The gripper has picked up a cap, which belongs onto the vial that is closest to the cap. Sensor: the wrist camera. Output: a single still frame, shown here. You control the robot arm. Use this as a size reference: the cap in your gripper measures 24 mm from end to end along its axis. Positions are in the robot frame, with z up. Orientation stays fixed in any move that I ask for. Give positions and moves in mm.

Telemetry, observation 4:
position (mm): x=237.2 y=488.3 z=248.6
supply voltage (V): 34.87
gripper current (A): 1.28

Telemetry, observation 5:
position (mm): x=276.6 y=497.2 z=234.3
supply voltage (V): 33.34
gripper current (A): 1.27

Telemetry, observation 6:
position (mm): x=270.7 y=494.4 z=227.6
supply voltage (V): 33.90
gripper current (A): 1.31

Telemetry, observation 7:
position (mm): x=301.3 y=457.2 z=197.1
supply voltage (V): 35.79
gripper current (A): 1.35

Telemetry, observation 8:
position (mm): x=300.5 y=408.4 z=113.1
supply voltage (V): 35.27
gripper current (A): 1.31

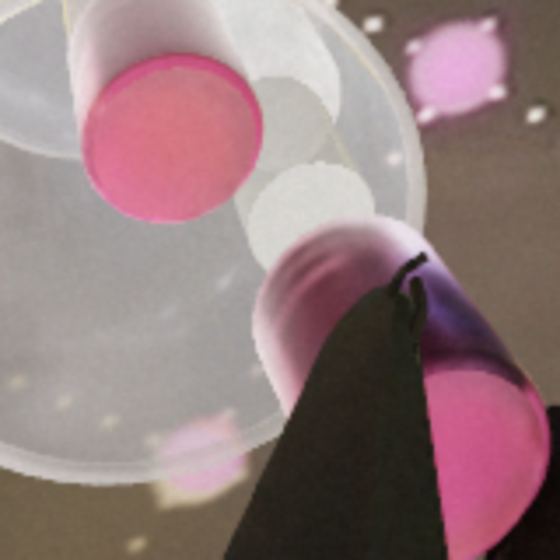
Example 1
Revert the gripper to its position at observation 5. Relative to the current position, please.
x=-23.9 y=88.8 z=121.2

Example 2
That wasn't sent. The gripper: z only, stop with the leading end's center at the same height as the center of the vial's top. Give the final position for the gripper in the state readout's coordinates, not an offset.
x=300.5 y=408.4 z=94.3

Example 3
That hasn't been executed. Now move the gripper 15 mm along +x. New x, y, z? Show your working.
Now at x=300.5 y=408.4 z=113.1
Move by x=15.0 y=0.0 z=0.0
x: 300.5 + 15.0 = 315.5
y: 408.4 + 0.0 = 408.4
z: 113.1 + 0.0 = 113.1
=> x=315.5 y=408.4 z=113.1
